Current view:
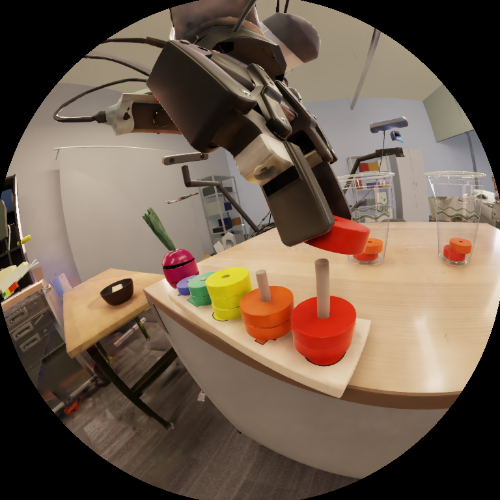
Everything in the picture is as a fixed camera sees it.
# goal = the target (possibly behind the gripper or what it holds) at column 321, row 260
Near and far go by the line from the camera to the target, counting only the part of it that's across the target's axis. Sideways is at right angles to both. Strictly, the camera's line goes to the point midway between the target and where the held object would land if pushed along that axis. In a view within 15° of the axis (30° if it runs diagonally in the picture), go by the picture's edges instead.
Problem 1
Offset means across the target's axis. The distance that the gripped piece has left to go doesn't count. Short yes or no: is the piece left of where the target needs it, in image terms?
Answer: No
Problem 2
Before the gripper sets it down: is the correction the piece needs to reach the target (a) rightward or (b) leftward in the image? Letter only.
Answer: b
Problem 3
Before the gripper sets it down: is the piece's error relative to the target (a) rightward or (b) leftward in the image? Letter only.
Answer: a
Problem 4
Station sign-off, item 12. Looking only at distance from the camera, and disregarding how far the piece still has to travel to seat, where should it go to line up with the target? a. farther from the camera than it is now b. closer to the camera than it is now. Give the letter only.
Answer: b
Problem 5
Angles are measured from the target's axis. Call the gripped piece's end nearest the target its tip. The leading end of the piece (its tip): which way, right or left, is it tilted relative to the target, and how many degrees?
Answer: Left, 19°
